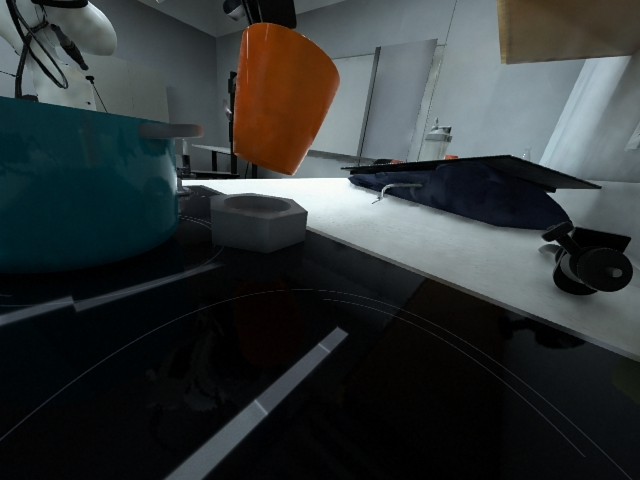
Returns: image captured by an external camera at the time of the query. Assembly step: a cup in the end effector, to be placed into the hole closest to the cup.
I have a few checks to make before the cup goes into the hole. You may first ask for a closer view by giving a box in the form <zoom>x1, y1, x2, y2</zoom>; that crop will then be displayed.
<zoom>110, 0, 400, 290</zoom>
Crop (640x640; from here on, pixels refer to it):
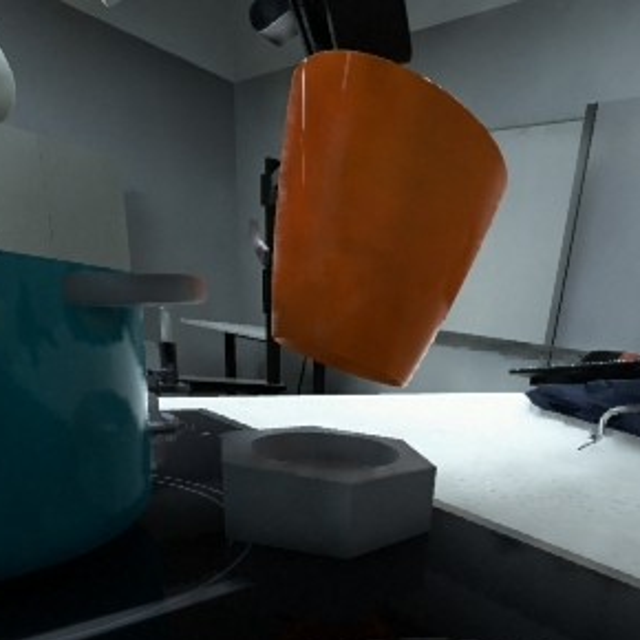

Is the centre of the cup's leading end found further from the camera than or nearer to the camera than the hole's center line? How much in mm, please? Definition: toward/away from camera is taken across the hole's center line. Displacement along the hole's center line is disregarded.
Unclear from this view: probably between 11 mm nearer and 4 mm further. I'd look again from closer, or from another side.

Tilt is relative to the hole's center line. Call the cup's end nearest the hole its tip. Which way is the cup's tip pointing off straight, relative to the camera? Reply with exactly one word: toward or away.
toward

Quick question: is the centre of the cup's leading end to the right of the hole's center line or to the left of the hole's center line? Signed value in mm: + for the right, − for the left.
4

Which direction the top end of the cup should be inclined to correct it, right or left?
It should be inclined to the left.
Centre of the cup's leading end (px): [340, 364]
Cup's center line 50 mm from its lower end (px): [380, 228]
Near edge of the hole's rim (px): [326, 468]
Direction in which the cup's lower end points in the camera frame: [-0.31, 0.94, 0.13]
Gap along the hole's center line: 33 mm
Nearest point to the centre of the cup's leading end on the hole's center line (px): [331, 362]
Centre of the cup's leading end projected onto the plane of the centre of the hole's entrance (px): [337, 450]
